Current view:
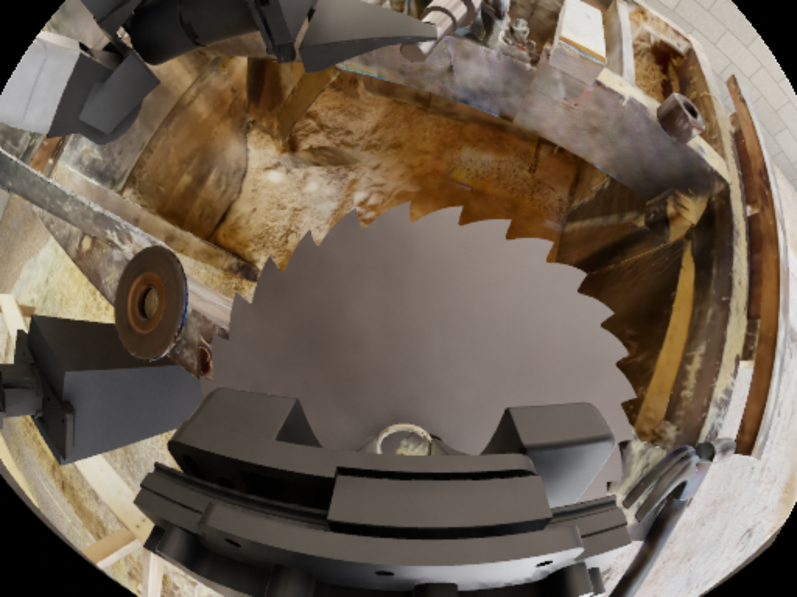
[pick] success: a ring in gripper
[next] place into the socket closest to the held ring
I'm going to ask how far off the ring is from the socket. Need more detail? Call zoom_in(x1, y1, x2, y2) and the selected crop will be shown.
zoom_in(340, 340, 500, 500)
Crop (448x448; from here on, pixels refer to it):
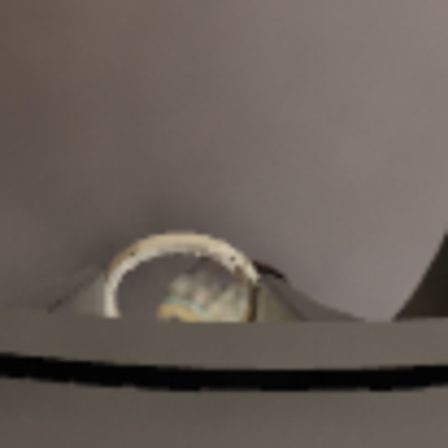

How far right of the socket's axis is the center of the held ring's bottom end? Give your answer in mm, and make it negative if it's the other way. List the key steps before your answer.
Leading end at (181, 296), socket at (230, 323)
Gap along the axis ≈ 16.0 mm
Pushed straight in, it lands at (181, 270)
Its miss has a component of 45.2 px left
Scale that way ≈ 4.81 px/mm
Offset = 45.2 / 4.81 = 9.4 mm
So: -9.4

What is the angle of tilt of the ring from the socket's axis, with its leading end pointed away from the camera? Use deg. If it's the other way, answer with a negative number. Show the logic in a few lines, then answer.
If it were straight, the ring would be seen about 20° from end-on
It's seen about 39° from end-on
Its back end leans 39 - 20 = 19° away from the camera, so its leading end points toward the camera
So: -19

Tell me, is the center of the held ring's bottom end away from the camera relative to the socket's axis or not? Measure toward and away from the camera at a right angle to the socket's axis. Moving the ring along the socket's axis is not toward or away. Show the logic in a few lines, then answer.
Leading end at (181, 296), socket at (230, 323)
Gap along the axis ≈ 16.0 mm
Pushed straight in, it lands at (181, 270)
Its miss has a component of 55.7 px toward the camera
Scale that way ≈ 4.34 px/mm
Offset = 55.7 / 4.34 = 12.8 mm
So: No

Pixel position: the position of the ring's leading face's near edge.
(175, 232)

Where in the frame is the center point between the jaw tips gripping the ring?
(178, 289)

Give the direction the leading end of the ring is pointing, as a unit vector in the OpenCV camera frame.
[0.05, -0.20, 0.98]

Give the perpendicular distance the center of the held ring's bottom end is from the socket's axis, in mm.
15.9 mm
